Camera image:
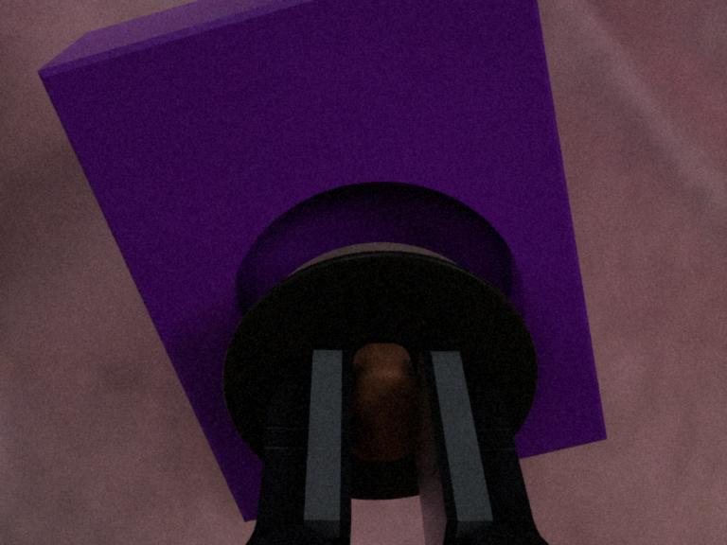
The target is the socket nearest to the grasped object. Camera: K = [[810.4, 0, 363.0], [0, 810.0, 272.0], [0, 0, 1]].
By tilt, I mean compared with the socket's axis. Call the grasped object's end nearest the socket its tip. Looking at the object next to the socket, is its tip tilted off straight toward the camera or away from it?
Its tip is tilted off toward the camera.
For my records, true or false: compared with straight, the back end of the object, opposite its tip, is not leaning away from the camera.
False
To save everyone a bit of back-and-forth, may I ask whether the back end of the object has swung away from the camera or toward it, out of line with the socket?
Away
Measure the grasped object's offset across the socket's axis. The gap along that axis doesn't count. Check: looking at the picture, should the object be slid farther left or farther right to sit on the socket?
Farther right
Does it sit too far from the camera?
Yes.
